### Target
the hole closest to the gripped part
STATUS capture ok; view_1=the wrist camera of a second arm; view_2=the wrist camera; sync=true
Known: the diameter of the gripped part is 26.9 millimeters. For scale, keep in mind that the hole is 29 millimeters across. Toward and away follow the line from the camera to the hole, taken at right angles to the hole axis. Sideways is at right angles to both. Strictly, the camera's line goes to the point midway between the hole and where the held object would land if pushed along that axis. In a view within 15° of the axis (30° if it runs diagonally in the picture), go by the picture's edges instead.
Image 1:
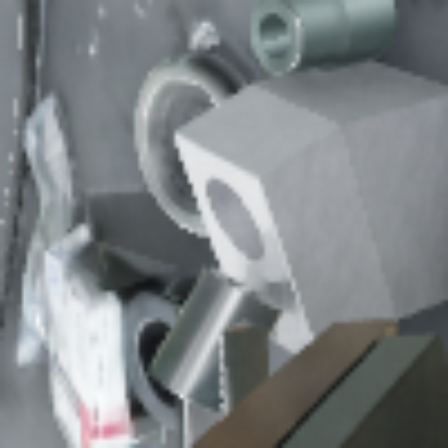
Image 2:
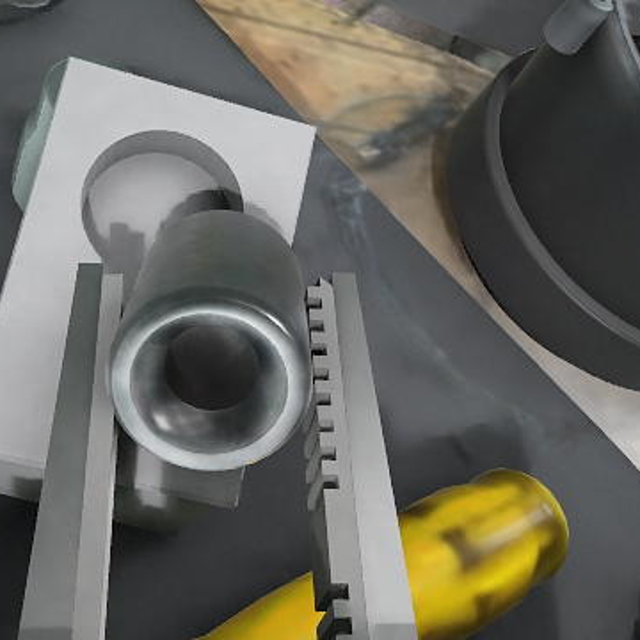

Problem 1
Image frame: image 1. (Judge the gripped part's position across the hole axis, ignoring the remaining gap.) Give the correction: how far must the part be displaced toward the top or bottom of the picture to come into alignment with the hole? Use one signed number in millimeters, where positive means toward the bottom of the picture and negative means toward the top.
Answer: -18.8 mm

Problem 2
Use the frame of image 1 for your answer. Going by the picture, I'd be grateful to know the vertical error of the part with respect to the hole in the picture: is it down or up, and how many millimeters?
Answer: Down, 18.8 mm

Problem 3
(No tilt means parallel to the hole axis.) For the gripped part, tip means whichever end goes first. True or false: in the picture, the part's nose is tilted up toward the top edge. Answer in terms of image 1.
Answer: True

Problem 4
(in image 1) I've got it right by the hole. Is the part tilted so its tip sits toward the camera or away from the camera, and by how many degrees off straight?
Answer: Tip toward the camera, 24°

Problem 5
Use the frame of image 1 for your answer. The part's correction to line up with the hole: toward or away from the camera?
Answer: Away

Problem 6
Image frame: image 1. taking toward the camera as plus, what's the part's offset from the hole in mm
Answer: +2.0 mm

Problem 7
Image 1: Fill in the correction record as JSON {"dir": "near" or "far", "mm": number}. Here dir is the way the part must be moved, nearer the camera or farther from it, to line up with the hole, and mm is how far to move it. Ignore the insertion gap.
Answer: {"dir": "far", "mm": 2.0}
